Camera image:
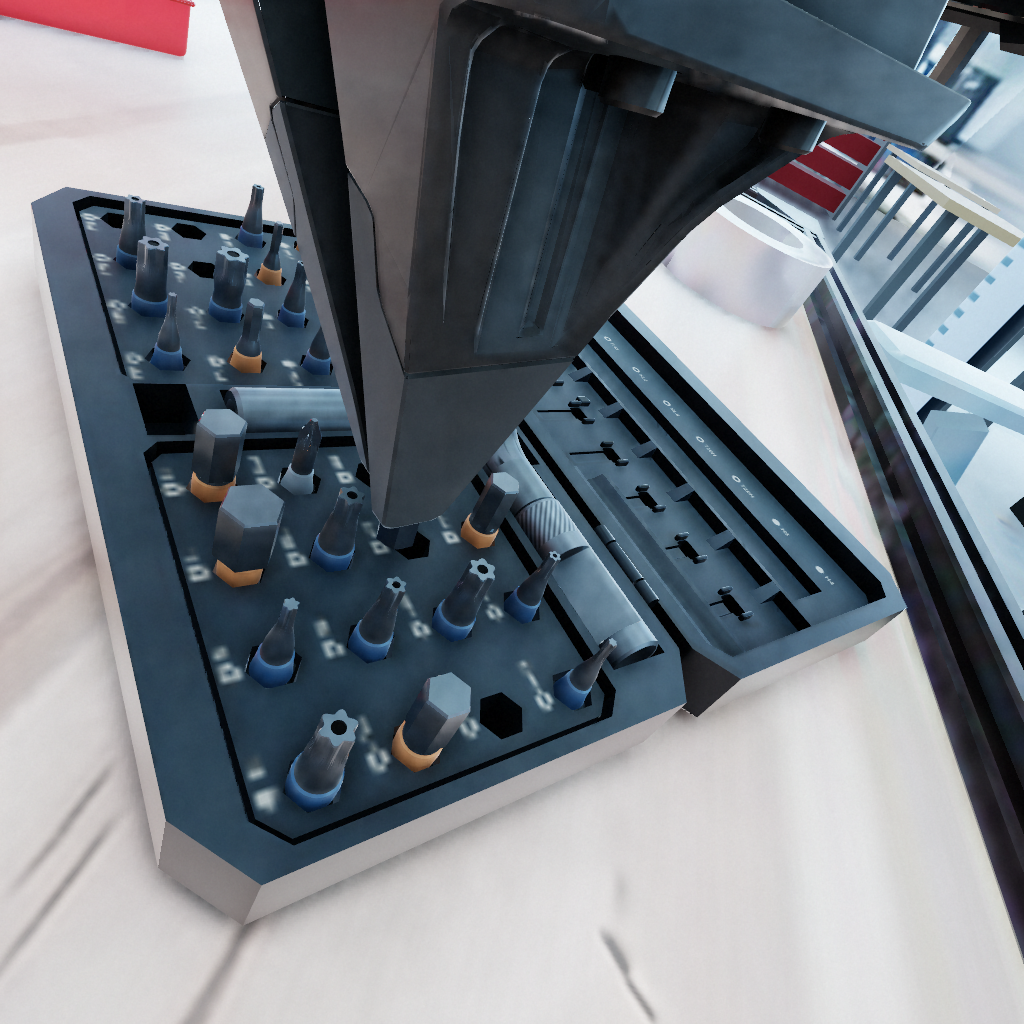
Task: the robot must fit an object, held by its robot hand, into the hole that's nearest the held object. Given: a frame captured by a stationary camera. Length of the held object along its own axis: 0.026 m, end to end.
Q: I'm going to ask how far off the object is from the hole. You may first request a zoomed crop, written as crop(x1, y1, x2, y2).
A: crop(310, 480, 470, 640)
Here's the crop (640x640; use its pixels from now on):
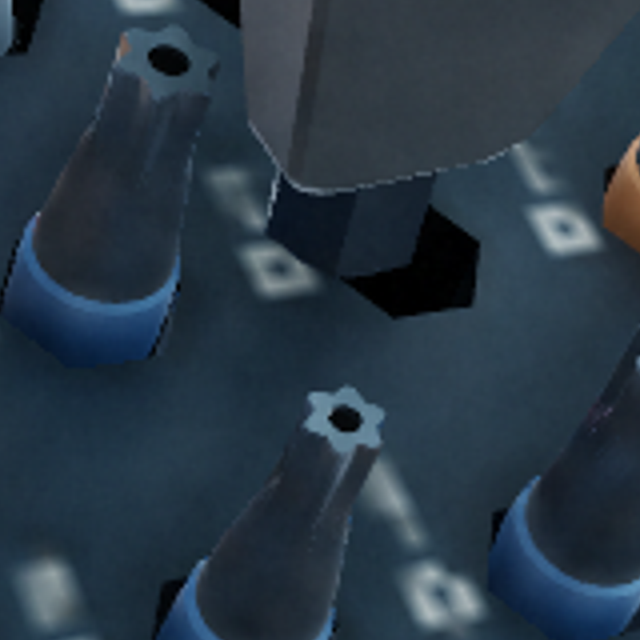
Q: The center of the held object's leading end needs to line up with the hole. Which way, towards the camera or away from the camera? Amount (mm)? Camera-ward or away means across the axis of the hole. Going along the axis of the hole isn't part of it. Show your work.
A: Leading end at (338, 231), hole at (403, 254)
Gap along the axis ≈ 2.8 mm
Pushed straight in, it lands at (321, 273)
Its miss has a component of 49.3 px towards the camera
Scale that way ≈ 15.75 px/mm
Offset = 49.3 / 15.75 = 3.1 mm
Final answer: Away, 3.1 mm
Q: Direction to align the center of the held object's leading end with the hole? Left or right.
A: Right
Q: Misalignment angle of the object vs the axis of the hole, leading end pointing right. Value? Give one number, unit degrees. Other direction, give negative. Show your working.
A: Leading end at (338, 231)
10 mm back along its center line: (387, 59)
If it were straight, that would be at (405, 74)
The difference has a component of 22.3 px left
At about 24.18 px/mm, that's 22.3 / 24.18 = 0.9 mm
Its top leans asin(0.9 / 10) = 5° that way, so its leading end points right
Final answer: 5
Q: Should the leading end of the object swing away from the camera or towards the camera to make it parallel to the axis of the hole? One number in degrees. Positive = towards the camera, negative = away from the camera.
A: -3
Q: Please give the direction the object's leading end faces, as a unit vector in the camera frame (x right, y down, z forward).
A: [-0.31, 0.74, 0.59]
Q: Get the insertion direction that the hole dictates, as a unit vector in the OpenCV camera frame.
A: [-0.39, 0.68, 0.62]
